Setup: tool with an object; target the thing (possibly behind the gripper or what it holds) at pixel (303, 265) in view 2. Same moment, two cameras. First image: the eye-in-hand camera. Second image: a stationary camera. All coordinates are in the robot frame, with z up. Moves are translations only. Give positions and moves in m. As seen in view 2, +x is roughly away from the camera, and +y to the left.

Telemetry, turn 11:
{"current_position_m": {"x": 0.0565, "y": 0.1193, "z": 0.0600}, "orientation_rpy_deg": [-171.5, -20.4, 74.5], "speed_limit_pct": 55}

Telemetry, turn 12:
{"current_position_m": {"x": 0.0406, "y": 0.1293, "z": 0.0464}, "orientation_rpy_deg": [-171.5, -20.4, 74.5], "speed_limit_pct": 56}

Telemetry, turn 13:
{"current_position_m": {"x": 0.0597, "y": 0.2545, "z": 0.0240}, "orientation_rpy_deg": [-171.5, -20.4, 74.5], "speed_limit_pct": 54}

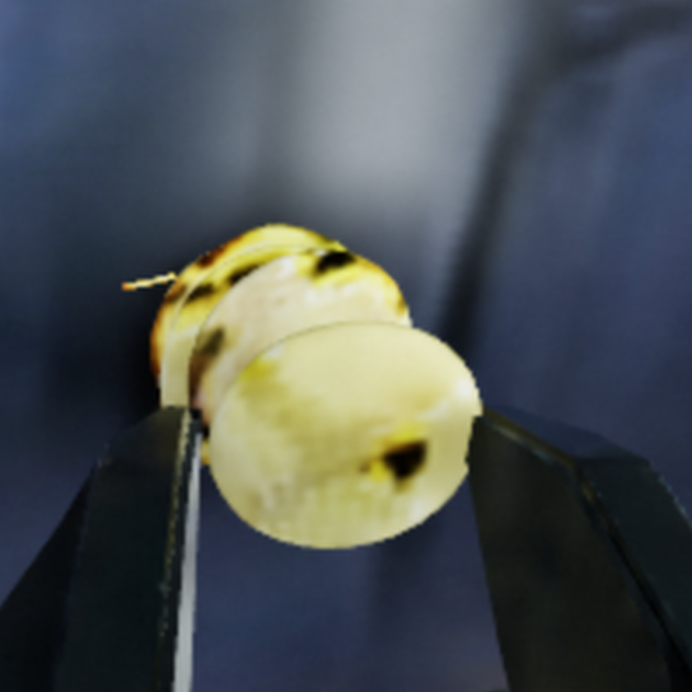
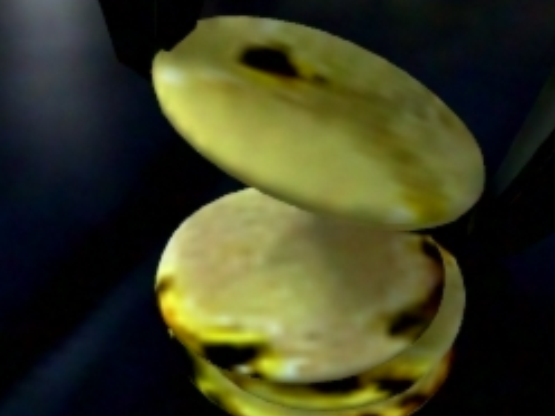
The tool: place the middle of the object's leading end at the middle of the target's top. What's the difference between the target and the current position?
{"x": -0.0010, "y": 0.0026, "z": -0.0157}
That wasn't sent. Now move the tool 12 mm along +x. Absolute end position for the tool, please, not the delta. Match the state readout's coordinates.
{"x": 0.0717, "y": 0.2545, "z": 0.0240}
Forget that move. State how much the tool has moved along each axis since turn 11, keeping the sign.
{"x": 0.0032, "y": 0.1352, "z": -0.0360}
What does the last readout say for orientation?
[-171.5, -20.4, 74.5]
